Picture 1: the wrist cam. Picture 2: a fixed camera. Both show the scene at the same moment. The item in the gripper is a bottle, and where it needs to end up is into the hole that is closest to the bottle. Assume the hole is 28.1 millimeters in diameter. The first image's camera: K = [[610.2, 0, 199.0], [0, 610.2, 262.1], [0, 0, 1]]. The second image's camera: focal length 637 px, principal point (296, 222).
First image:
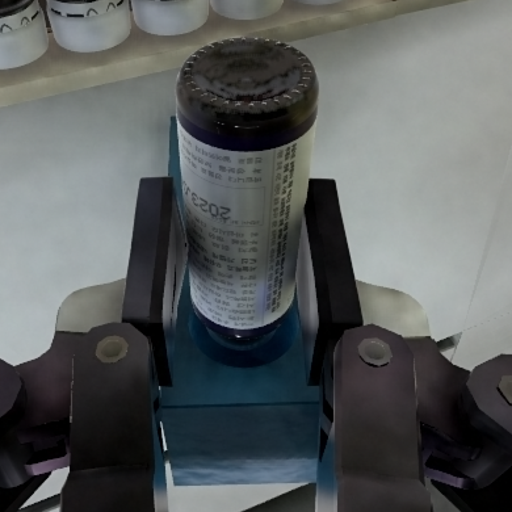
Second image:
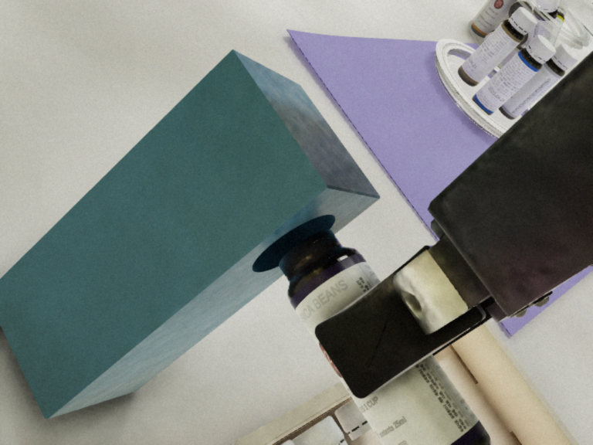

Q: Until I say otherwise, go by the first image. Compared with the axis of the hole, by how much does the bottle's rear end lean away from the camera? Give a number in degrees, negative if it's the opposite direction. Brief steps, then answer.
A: If it were straight, the bottle would be seen about 36° from end-on
It's seen about 35° from end-on
Its rear end leans 36 - 35 = 1° towards the camera, so its leading end points away from the camera
=> -1
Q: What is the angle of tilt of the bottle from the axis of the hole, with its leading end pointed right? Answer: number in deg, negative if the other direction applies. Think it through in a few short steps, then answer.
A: Leading end at (241, 319)
50 mm back along its center line: (245, 165)
If it were straight, that would be at (242, 162)
The difference has a component of 2.3 px right
At about 5.32 px/mm, that's 2.3 / 5.32 = 0.4 mm
Its rear end leans asin(0.4 / 50) = 0° that way
=> 0
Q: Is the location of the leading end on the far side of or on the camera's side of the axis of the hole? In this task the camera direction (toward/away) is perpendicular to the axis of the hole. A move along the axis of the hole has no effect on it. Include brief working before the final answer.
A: The first image: leading end at (241, 319), hole at (243, 320)
The second image: leading end at (305, 248), hole at (294, 244)
Let g be the gap along the axis, d the offset away from the first image's camera, and s the offset to the right in the first image
s ≈ -0.5 mm
In the first image it looks 0.3 mm out along the axis: 0.59 g + 0.81 d = 0.3
In the second image it looks 2.9 mm out along the axis: 0.97 g + 0.08 d - 0.24 s = 2.9
Solving: g = 3.0 mm, d = -1.8 mm
=> Camera's side
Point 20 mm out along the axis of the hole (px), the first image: (243, 269)
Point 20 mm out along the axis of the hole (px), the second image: (332, 302)
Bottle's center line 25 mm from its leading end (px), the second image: (355, 321)
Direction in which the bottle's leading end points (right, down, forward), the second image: [-0.54, -0.79, 0.29]
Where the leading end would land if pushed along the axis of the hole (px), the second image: (299, 240)
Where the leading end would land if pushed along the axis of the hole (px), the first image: (241, 326)
